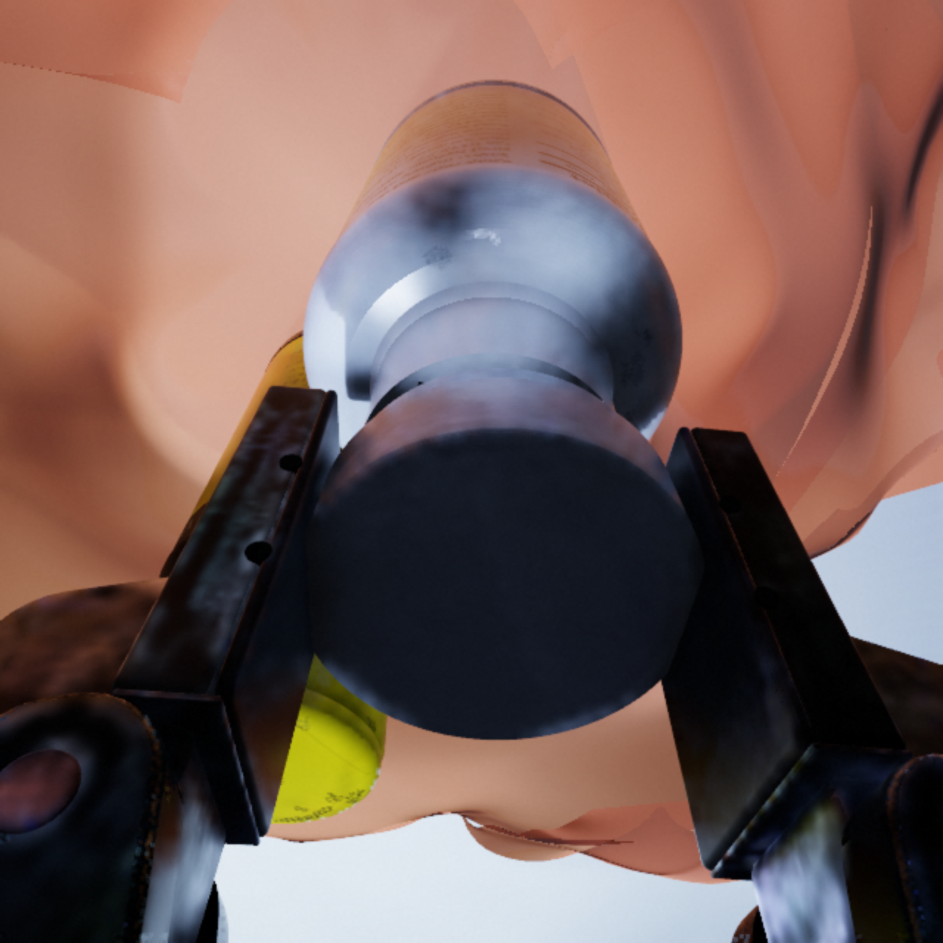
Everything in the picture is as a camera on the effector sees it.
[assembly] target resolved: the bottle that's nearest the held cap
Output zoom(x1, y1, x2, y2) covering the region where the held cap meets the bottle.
zoom(230, 220, 670, 660)
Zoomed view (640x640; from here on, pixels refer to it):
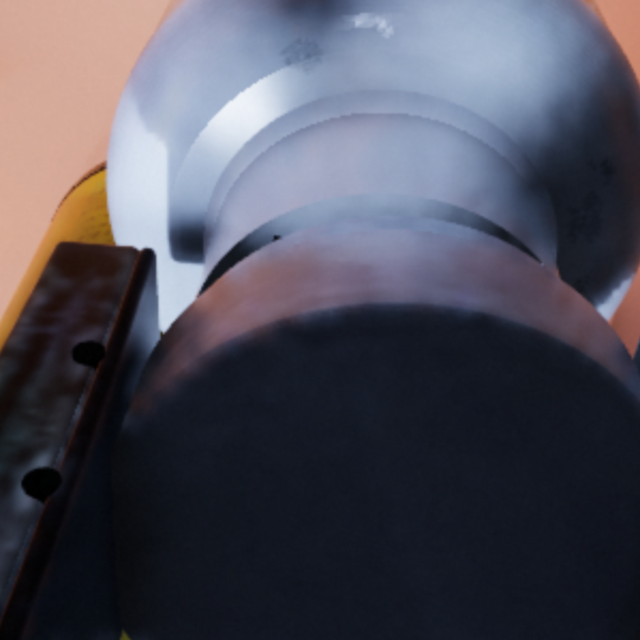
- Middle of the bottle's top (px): [378, 363]
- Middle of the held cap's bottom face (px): [386, 426]
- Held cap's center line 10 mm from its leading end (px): [388, 505]
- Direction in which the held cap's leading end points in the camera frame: [0.01, -0.52, 0.85]
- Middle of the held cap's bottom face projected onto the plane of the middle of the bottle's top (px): [386, 384]
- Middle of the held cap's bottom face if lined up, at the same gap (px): [378, 405]
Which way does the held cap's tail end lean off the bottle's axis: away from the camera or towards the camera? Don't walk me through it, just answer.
Towards
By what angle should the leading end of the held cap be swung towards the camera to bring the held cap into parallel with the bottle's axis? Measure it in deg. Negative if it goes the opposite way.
8
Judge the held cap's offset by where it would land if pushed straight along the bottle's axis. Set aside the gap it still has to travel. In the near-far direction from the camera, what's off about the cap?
It's too far from the camera.
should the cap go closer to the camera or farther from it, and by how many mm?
closer to the camera, 2.2 mm
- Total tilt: 8°
